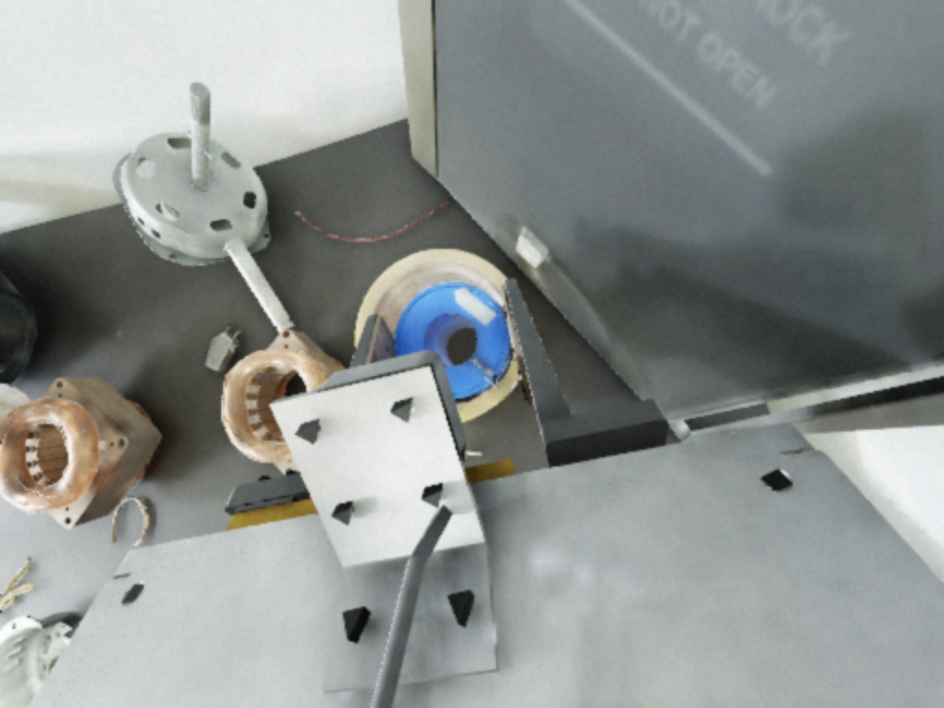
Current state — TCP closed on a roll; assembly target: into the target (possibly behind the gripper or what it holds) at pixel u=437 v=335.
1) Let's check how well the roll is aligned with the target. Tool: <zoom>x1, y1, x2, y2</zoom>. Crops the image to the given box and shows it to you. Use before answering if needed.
<zoom>230, 130, 640, 540</zoom>
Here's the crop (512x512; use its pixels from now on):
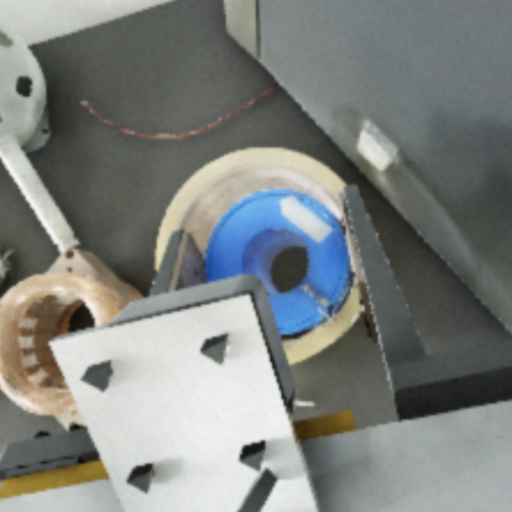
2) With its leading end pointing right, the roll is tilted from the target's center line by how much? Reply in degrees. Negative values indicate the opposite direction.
-0.9
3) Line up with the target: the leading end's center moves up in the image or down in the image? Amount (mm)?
7.4 mm up
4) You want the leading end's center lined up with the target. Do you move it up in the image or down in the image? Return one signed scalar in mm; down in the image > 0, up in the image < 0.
-7.4
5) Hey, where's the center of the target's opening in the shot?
(259,256)
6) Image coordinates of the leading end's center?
(296,272)
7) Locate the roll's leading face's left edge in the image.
(240,272)
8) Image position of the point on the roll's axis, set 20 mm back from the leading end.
(288,267)
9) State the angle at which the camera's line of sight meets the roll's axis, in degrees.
10.5
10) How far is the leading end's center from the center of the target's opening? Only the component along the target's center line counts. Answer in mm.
Can't tell exactly at this size: probably 0 to 19 mm. A closer look would help.
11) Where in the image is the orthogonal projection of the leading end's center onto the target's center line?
(258,255)
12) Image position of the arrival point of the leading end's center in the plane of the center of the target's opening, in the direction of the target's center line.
(296,272)
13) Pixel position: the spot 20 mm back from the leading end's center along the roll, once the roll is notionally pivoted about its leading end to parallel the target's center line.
(287,268)
